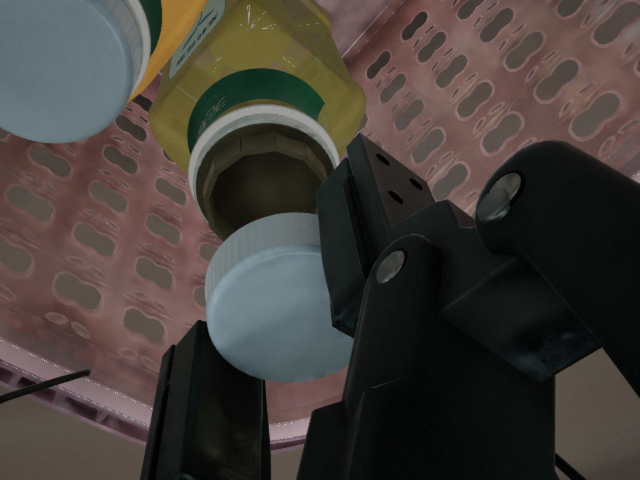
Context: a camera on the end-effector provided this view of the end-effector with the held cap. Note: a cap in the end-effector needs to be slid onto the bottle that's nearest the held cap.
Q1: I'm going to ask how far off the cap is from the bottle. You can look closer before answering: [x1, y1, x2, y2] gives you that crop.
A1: [130, 100, 430, 400]
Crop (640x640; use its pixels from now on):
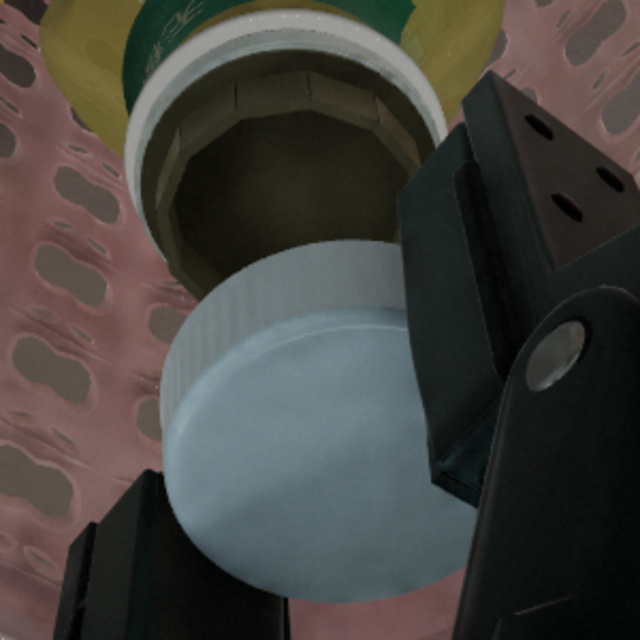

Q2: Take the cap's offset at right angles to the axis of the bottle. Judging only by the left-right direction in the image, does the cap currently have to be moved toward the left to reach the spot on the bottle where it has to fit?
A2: Yes

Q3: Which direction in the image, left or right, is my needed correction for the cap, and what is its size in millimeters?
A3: Left, 3 mm

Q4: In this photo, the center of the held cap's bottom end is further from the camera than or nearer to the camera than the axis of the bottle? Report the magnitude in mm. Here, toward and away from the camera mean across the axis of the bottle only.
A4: 4 mm further

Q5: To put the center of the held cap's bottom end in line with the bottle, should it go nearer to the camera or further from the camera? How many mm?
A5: 4 mm nearer
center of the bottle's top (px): (295, 224)
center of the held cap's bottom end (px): (344, 394)
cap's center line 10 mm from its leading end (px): (352, 453)
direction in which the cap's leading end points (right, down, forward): [-0.11, -0.55, 0.83]
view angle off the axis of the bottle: 30.7°
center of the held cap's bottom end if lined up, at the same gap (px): (311, 365)
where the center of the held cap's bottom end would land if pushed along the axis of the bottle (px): (324, 251)
